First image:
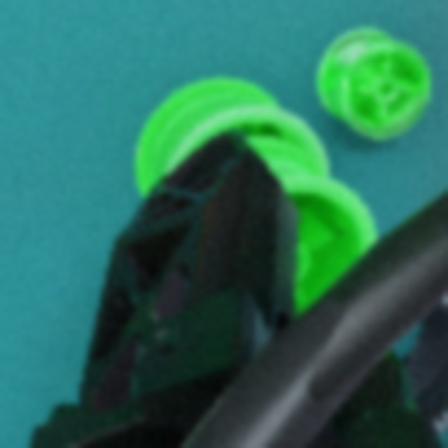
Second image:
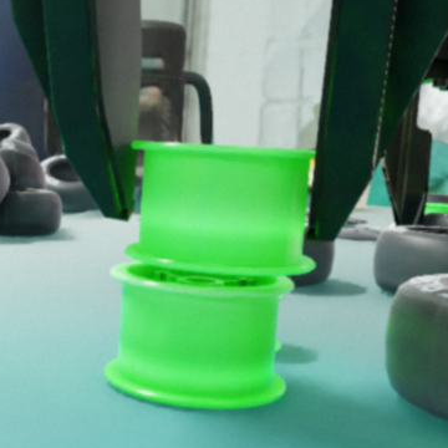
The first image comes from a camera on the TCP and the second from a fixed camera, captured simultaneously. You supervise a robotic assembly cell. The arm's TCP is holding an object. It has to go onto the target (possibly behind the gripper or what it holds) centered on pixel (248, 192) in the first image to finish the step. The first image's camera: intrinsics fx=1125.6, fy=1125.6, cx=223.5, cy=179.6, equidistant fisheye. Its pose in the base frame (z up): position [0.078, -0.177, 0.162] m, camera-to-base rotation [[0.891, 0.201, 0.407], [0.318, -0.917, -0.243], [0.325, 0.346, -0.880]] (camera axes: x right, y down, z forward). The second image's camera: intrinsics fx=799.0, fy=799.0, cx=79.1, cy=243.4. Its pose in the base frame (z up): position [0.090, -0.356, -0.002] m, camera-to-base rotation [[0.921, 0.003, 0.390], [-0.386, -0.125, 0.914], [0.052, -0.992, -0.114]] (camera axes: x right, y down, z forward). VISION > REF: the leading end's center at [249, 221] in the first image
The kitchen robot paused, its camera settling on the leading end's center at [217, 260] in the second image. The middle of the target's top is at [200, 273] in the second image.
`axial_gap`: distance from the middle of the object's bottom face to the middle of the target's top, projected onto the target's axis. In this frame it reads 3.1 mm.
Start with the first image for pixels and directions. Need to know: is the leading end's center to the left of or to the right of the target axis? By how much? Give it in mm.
1.0 mm left

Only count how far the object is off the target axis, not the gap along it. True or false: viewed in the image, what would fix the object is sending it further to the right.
True

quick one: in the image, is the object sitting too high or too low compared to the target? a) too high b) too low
b

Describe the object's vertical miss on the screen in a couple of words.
Too far down

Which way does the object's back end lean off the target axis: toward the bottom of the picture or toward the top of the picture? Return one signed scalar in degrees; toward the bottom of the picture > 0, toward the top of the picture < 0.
1
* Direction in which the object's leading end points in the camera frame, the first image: [-0.32, -0.36, 0.88]
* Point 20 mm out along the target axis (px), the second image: [208, 166]
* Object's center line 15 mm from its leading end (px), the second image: [224, 177]
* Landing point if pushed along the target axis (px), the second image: [216, 277]
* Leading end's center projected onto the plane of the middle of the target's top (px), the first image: [243, 214]
